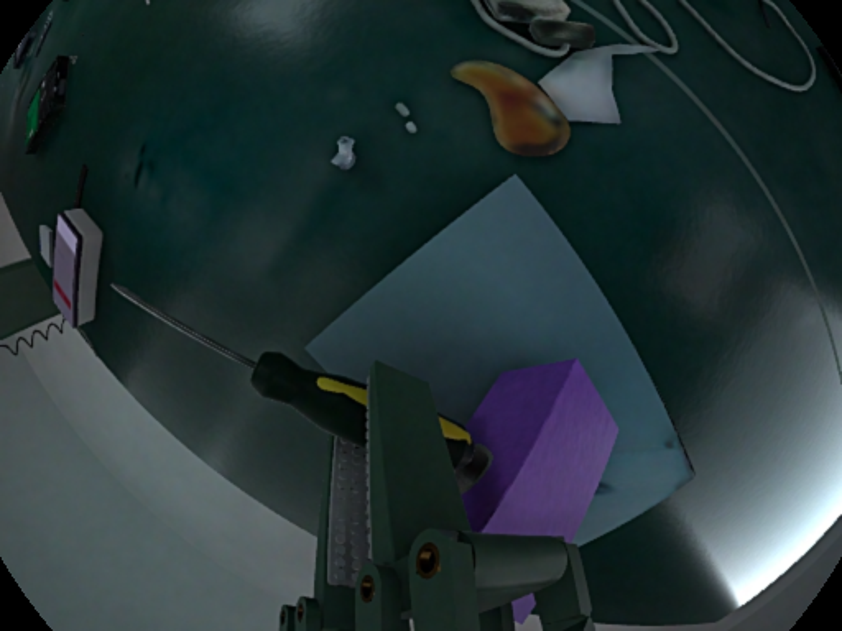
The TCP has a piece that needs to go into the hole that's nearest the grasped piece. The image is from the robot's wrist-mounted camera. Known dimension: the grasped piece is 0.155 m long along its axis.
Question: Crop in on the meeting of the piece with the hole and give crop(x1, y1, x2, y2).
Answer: crop(360, 200, 720, 560)
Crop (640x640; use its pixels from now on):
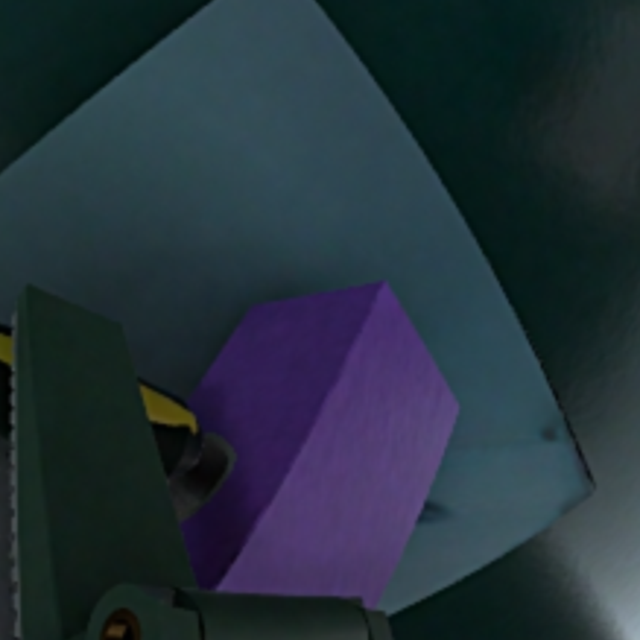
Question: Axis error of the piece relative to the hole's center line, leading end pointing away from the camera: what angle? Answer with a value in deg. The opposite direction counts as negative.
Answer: +9
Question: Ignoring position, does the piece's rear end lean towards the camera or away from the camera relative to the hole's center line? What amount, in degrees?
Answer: 9° towards
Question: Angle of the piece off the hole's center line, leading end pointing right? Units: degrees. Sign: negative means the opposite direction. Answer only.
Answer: +22
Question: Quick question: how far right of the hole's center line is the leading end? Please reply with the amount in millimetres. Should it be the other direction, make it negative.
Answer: +7
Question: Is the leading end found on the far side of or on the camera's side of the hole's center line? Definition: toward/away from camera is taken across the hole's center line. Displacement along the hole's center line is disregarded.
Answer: camera's side
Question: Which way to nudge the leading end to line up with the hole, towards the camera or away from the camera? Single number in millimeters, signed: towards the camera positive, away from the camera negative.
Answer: -4
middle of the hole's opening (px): (180, 479)
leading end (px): (188, 448)
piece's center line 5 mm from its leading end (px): (173, 443)
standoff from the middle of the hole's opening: 8 mm
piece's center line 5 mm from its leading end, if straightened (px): (177, 436)
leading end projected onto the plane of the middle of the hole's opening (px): (206, 466)
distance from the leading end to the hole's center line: 8 mm
